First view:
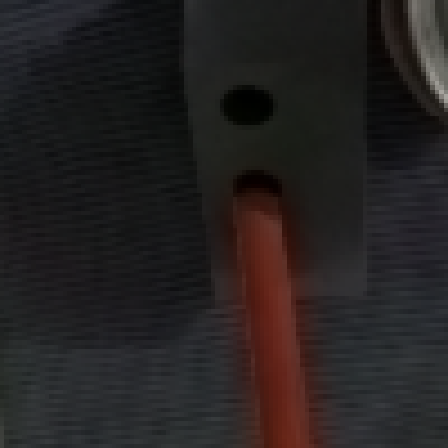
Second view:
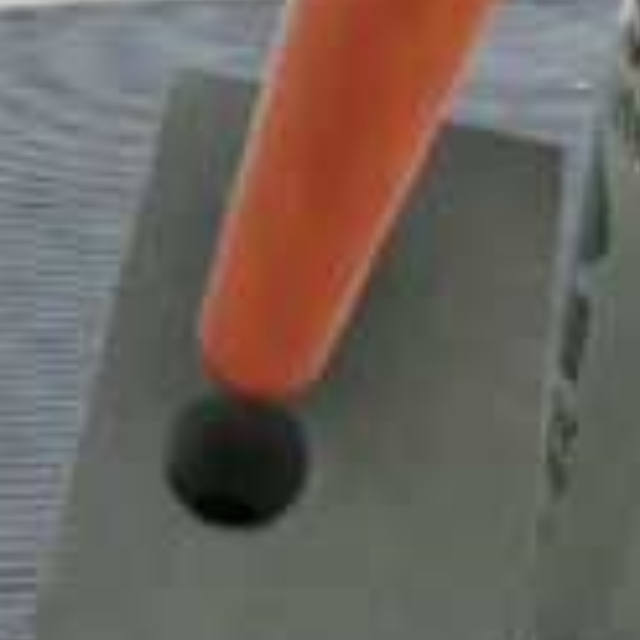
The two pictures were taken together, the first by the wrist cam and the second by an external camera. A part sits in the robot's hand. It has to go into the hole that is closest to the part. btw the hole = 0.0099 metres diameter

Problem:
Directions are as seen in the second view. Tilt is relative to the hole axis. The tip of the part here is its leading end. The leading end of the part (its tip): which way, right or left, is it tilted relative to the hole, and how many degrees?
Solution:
Left, 5°
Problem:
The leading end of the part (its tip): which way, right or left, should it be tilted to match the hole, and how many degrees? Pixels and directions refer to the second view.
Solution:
Right, 5°
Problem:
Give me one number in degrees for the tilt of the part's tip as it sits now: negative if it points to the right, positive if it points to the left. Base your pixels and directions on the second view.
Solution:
+5°
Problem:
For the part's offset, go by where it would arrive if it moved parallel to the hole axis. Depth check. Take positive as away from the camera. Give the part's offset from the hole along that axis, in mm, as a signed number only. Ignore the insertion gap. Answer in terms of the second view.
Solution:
+4.4
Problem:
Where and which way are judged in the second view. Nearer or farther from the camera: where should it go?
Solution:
nearer
